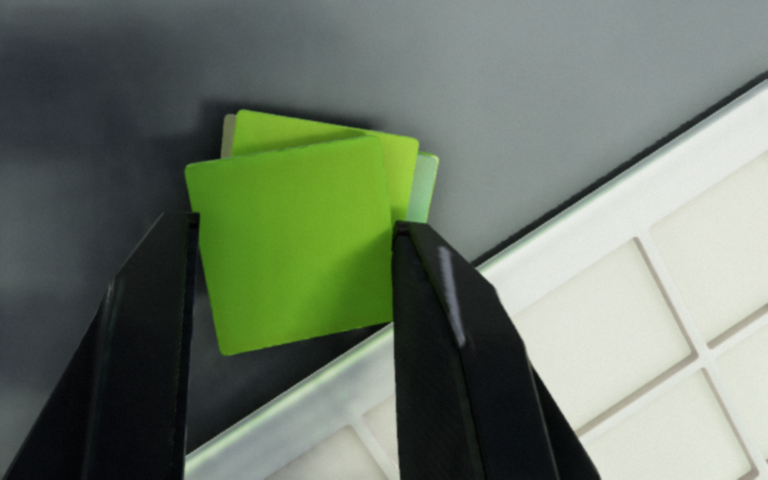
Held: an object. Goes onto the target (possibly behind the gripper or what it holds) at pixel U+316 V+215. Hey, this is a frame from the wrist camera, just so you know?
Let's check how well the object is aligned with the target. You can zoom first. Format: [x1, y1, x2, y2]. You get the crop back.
[70, 0, 520, 450]
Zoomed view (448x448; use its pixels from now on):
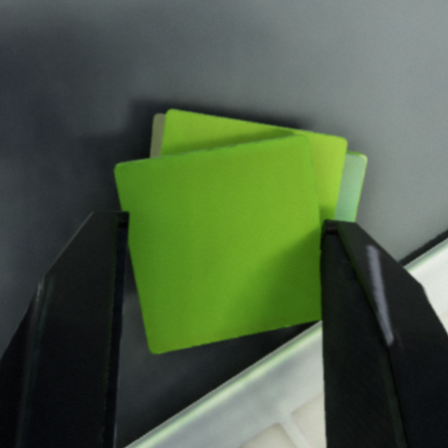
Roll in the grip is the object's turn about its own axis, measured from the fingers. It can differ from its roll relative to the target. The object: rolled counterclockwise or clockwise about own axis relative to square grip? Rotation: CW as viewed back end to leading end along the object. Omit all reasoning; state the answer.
Counterclockwise
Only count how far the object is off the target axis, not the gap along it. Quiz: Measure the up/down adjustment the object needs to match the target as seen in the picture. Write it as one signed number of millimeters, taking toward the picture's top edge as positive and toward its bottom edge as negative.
+3 mm
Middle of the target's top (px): x=245, y=214
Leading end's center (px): x=226, y=241
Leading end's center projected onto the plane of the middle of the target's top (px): x=224, y=235
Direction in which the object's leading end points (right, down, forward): [-0.22, -0.16, 0.96]
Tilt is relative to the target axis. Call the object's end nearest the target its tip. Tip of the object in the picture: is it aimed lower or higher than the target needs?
lower
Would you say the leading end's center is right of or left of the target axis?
Left
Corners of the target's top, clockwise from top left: x=165, y=108, x=349, y=137, x=318, y=311, x=141, y=291
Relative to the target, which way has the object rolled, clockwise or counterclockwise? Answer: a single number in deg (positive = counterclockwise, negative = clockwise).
18
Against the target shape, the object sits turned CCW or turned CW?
CCW
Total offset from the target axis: 4 mm
